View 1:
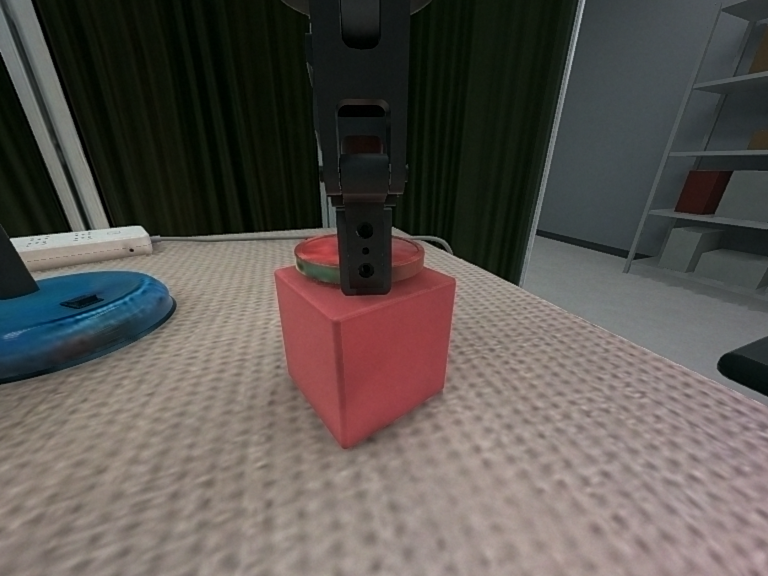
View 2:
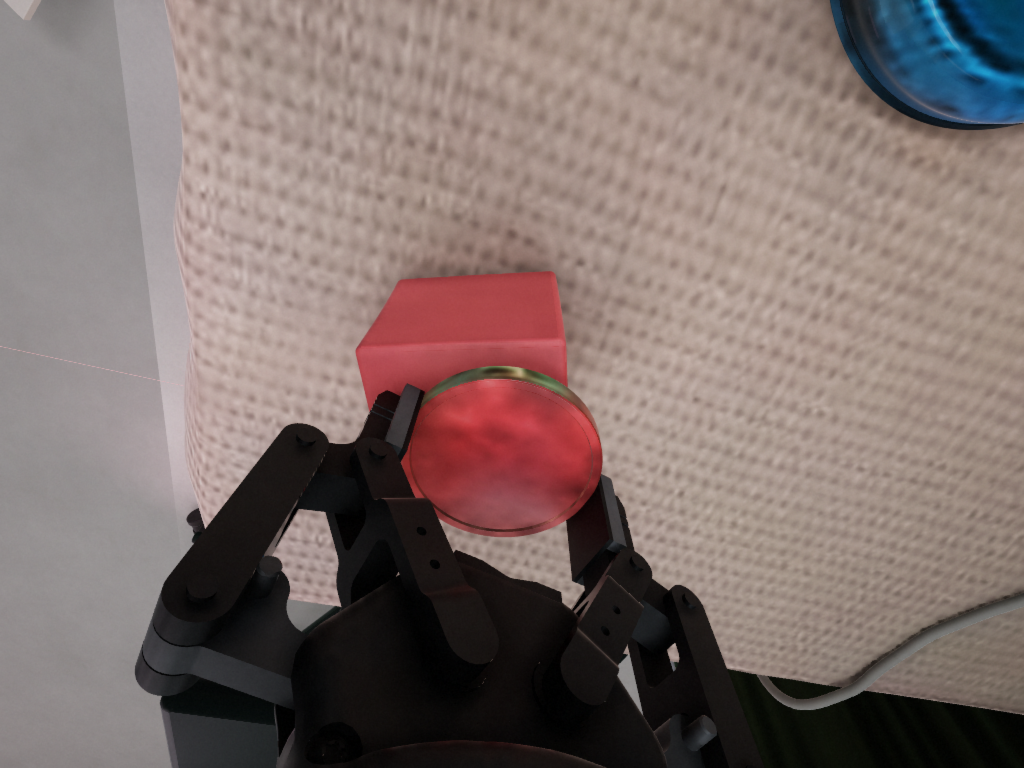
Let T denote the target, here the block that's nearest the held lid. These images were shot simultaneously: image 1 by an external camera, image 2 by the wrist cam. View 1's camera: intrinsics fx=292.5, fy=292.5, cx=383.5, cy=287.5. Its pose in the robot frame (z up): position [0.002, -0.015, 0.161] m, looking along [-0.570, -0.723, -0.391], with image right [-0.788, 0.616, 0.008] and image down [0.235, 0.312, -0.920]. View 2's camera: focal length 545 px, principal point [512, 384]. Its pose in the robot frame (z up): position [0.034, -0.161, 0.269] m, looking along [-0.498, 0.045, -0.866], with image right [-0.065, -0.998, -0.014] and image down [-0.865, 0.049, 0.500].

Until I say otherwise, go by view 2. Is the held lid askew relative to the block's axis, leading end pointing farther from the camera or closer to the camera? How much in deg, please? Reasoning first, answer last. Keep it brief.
Leading end at [502, 450]
10 mm back along its center line: [500, 468]
If it were straight, that would be at [501, 468]
The difference has a component of 0.3 px farther from the camera
At about 2.27 px/mm, that's 0.3 / 2.27 = 0.1 mm
Its rear end leans asin(0.1 / 10) = 1° that way, so its leading end points closer to the camera
Answer: Closer, 1°
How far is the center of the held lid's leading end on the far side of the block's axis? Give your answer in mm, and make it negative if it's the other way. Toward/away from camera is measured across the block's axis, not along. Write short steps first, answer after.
View 2: leading end at [502, 450], block at [470, 433]
View 1: leading end at [360, 261], block at [362, 272]
Let g be the gap along the axis, d the offset away from view 2's camera, and s the offset to the right in view 2
s ≈ 11.9 mm
In view 2 it looks 4.6 mm out along the axis: 0.58 g + 0.81 d - 0.04 s = 4.6
In view 1 it looks 6.5 mm out along the axis: 0.94 g + 0.14 d + 0.31 s = 6.5
Solving: g = 2.3 mm, d = 4.6 mm
Answer: 4.6
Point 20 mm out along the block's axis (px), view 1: [361, 235]
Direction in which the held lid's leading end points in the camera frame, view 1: [-0.03, 0.92, 0.39]
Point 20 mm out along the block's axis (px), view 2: [465, 468]
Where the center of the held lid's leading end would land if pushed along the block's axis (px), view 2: [502, 447]
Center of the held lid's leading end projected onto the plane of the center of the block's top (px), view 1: [360, 265]
